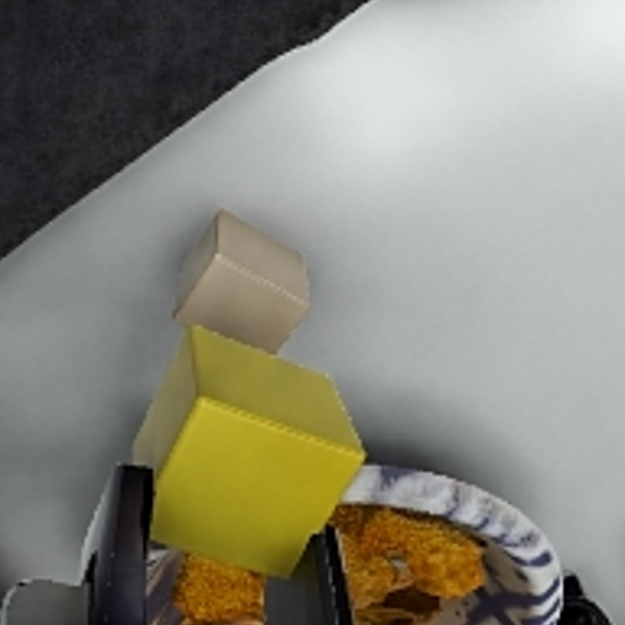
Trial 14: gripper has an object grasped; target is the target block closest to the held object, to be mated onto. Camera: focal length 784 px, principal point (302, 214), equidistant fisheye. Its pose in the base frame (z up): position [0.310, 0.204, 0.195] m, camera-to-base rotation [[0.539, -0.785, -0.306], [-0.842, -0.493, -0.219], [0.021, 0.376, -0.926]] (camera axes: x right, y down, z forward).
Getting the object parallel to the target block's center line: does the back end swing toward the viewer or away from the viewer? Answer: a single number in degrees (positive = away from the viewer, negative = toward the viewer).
7.4
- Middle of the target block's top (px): (240, 314)
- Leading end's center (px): (230, 412)
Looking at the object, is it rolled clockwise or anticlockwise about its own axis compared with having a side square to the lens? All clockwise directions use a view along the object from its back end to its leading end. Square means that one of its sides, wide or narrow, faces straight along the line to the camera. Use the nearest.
Clockwise
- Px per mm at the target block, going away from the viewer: 3.6
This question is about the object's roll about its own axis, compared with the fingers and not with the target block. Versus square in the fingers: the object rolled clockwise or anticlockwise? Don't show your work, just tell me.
Clockwise
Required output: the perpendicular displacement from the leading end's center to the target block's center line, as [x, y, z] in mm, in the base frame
[-2.0, -1.1, 0.0]
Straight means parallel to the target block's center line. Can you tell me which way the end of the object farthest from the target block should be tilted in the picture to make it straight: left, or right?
Left
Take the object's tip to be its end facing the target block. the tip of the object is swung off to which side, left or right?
left
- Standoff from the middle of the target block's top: 42.4 mm
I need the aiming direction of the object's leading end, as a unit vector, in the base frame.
[-0.16, 0.04, -0.99]
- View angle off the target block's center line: 29.6°
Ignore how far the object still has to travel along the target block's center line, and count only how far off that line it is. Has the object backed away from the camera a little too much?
No
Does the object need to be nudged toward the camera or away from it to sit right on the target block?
Away from it
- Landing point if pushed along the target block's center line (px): (241, 306)
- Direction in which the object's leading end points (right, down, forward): [-0.14, -0.26, 0.95]
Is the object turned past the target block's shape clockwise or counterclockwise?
counterclockwise
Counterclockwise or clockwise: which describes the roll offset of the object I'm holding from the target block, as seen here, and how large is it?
Counterclockwise, 5.8°.
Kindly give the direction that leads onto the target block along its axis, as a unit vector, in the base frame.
[0.00, 0.00, -1.00]
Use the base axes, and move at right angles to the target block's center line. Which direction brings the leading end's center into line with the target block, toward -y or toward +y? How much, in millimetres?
-y, 1.1 mm
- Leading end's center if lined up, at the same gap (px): (230, 421)
